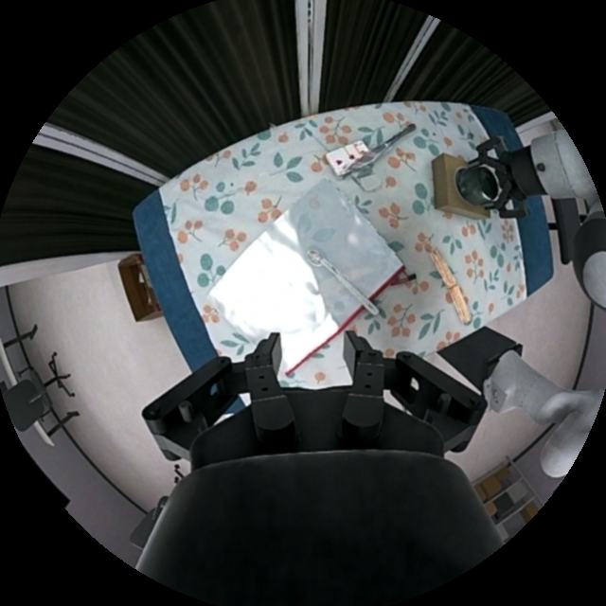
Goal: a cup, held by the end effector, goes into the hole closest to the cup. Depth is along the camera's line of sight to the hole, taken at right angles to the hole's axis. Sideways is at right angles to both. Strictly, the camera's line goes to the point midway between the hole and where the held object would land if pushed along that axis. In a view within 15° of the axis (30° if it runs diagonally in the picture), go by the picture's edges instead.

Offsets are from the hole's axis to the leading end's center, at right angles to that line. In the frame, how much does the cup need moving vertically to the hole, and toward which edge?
5.1 mm, toward the top edge

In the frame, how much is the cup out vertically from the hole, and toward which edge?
5.1 mm, toward the bottom edge
